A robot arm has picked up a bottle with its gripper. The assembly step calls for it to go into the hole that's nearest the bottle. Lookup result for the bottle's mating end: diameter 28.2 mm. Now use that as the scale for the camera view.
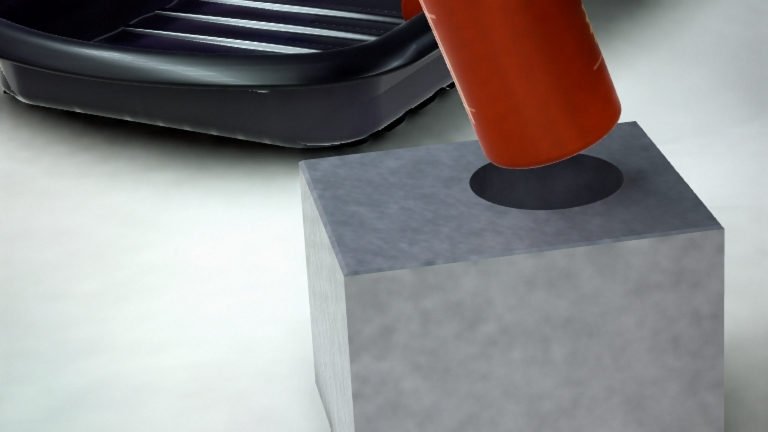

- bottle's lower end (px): (556,136)
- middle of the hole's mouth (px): (546,179)
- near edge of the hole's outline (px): (547,210)
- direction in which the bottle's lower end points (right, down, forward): [0.37, 0.84, 0.40]
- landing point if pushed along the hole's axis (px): (557,181)

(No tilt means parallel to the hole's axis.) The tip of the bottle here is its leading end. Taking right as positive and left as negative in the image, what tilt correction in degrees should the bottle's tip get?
-18°

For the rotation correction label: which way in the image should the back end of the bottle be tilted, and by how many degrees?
Right, 18°

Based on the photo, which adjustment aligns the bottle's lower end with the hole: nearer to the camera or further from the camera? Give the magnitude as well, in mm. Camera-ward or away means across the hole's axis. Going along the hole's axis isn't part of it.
0.8 mm further

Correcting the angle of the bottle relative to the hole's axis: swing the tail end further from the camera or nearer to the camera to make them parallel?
further

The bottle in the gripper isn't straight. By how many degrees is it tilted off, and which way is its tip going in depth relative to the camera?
3°, tip away from the camera
